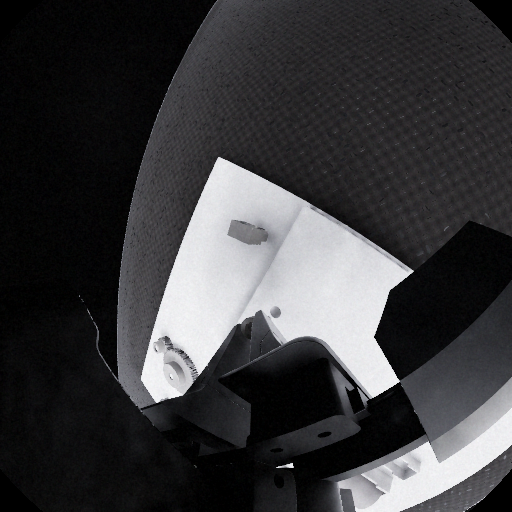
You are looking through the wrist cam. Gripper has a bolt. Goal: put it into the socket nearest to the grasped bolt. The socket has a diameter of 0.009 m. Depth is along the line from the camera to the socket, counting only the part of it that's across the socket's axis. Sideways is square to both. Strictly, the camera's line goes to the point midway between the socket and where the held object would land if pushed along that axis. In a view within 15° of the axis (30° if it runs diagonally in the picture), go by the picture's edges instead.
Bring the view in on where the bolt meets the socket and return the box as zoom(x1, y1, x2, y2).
zoom(220, 270, 320, 370)
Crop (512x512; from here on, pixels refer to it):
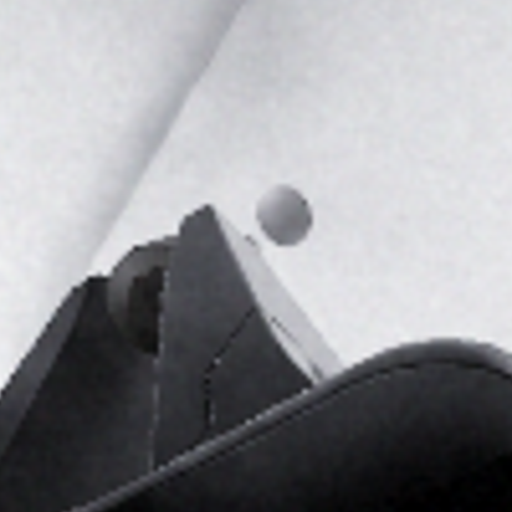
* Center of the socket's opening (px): [283, 216]
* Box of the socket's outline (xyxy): [256, 185, 310, 246]
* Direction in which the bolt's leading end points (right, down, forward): [0.35, 0.12, 0.93]
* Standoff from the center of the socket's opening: 14.6 mm
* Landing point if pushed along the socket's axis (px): [291, 236]
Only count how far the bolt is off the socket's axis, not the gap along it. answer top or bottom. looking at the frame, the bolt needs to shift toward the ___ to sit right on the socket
top
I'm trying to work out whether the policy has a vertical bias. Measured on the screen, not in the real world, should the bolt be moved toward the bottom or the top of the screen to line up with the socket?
Top
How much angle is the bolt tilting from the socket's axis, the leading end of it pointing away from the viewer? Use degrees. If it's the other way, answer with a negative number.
+16
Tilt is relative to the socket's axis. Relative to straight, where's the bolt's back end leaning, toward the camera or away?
It's leaning toward the camera.
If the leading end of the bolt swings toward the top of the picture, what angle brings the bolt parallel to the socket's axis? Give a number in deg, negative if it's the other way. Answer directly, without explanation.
0
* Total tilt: 16°
